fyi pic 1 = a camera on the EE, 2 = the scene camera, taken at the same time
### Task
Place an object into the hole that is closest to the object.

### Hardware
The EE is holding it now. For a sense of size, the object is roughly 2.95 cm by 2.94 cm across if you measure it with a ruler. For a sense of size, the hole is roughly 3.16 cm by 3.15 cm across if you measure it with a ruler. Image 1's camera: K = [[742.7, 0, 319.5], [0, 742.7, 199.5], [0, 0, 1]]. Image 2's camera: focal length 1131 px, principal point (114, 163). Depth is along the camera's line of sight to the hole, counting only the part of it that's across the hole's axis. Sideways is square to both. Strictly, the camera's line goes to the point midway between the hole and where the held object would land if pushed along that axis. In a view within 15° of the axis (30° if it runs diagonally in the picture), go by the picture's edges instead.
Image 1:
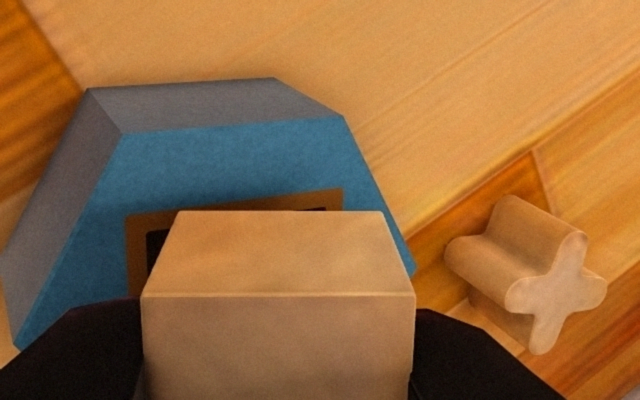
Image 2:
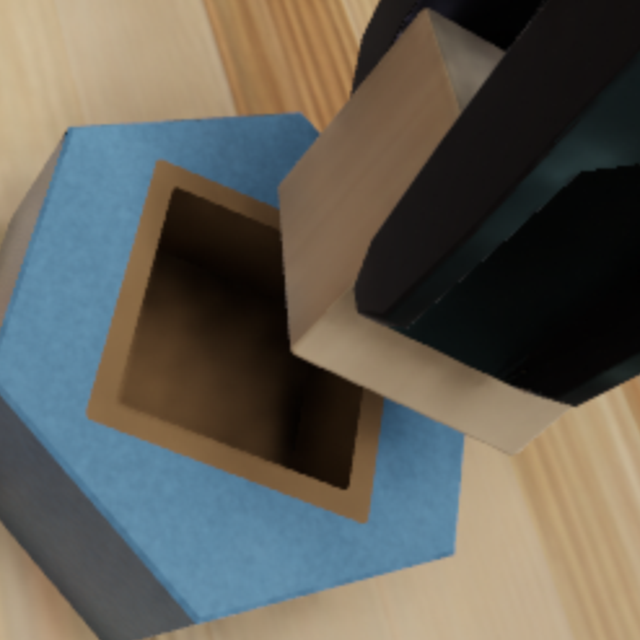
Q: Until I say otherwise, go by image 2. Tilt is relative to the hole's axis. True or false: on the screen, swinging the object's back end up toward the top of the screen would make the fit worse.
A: True
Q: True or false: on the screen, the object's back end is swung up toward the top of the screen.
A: True
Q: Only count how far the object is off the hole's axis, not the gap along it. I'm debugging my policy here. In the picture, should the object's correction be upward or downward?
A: Upward
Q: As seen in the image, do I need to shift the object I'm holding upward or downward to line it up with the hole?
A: upward
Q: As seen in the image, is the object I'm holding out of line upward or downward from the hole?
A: downward
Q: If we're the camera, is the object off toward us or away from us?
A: away from us
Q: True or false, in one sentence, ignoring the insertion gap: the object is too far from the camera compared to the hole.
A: True, it is too far from the camera.
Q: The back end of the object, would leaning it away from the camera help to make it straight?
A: No
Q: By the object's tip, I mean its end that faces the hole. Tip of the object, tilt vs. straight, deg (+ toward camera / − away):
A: 22°
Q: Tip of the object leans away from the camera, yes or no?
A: No
